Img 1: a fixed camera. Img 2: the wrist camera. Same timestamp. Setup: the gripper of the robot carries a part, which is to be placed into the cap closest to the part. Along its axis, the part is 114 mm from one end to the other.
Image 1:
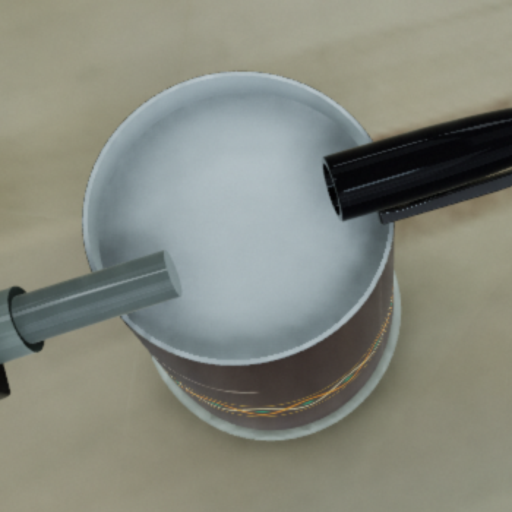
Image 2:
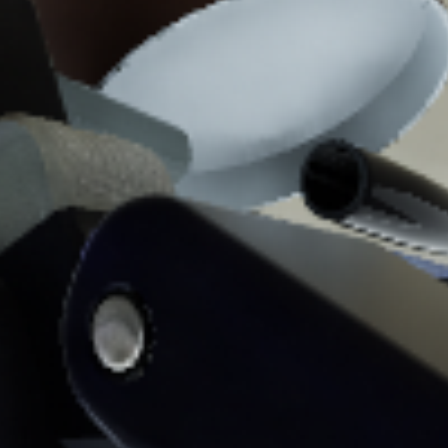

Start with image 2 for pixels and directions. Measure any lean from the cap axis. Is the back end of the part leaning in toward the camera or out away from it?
away
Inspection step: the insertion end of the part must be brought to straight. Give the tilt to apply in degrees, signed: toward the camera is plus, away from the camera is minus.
-2°
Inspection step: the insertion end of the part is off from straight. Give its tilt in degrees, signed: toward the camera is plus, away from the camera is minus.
2°
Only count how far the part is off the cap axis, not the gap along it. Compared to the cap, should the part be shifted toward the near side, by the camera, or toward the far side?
Toward the near side, 4.1 mm.
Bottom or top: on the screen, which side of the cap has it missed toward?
bottom
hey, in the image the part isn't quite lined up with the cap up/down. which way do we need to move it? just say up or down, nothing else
up
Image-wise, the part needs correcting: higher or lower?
Higher
